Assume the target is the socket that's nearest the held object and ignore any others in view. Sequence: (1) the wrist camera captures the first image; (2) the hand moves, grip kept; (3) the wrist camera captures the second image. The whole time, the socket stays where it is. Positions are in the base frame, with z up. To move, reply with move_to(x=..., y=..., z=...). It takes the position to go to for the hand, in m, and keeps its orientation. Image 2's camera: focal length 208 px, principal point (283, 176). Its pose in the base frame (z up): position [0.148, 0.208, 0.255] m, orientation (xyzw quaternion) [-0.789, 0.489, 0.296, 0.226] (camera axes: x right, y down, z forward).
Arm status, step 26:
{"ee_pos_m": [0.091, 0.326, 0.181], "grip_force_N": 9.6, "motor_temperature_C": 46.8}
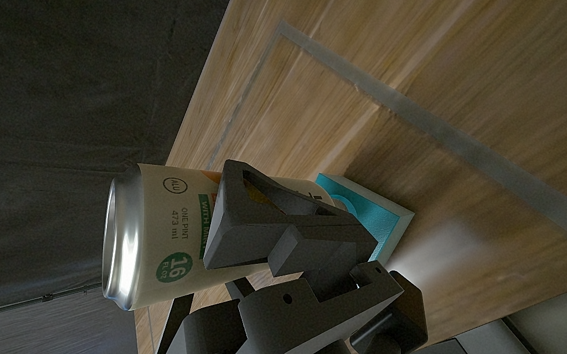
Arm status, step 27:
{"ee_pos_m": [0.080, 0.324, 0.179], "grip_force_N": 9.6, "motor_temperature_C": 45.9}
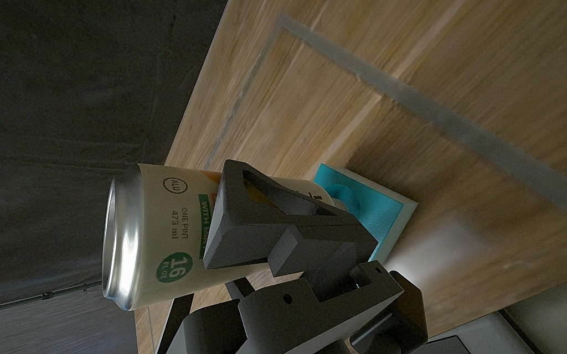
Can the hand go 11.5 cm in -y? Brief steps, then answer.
Now at [0.080, 0.324, 0.179]
Move by [0.000, -0.115, 0.000]
x: 0.080 + 0.000 = 0.080
y: 0.324 - 0.115 = 0.209
z: 0.179 + 0.000 = 0.179
So: move_to(x=0.080, y=0.209, z=0.179)

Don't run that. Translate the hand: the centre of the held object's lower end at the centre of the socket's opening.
move_to(x=0.086, y=0.326, z=0.177)
